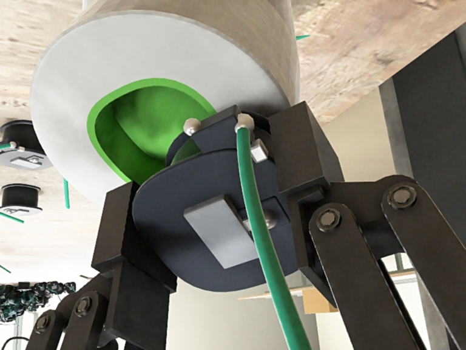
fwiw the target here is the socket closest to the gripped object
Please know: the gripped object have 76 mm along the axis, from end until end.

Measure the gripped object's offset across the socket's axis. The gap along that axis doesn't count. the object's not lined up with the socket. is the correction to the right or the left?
to the left
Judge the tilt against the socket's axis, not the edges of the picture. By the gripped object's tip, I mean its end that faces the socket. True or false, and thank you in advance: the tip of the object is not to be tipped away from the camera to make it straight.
True
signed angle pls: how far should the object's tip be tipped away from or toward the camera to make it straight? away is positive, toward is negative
-8°
